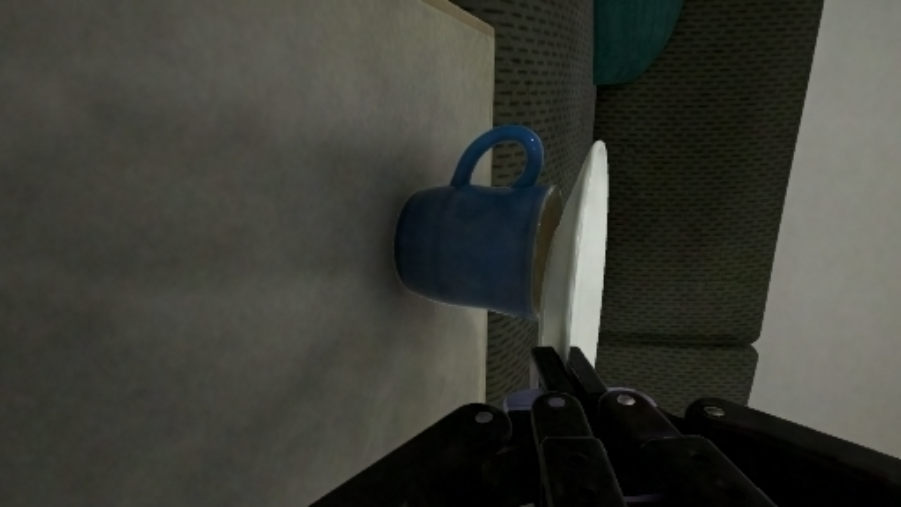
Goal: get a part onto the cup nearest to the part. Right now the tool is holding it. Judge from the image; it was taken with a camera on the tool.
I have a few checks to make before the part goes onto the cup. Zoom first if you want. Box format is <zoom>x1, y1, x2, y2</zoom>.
<zoom>300, 110, 690, 500</zoom>
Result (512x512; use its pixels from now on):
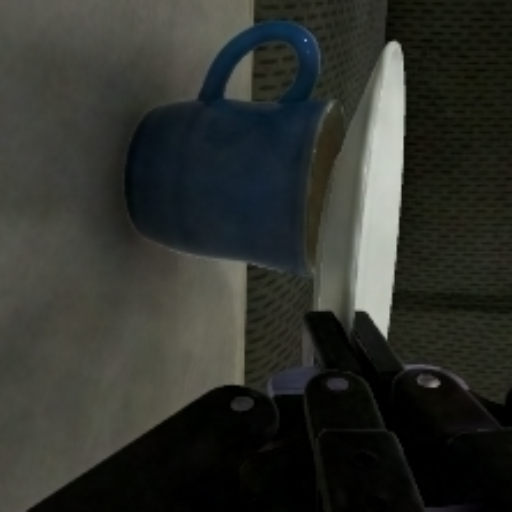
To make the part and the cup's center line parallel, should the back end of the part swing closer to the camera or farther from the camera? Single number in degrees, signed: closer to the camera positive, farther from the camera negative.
+1
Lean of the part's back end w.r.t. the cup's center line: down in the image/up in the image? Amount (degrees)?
1° up
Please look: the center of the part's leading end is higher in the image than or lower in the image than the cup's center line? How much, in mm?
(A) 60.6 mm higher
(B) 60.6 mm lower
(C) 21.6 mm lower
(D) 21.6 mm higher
C
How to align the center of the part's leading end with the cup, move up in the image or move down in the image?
Up
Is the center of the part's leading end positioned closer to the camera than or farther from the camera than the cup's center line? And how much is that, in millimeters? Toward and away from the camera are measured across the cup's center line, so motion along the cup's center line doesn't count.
Unclear from this view: probably between 14.0 mm closer and 4.0 mm farther. A closer look or another angle would help.
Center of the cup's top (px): (328, 189)
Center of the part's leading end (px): (333, 253)
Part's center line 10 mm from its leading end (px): (363, 257)
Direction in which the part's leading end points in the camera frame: [-0.93, -0.08, 0.35]
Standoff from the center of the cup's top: 4.9 mm
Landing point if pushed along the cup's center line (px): (319, 251)
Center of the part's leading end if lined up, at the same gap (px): (342, 190)
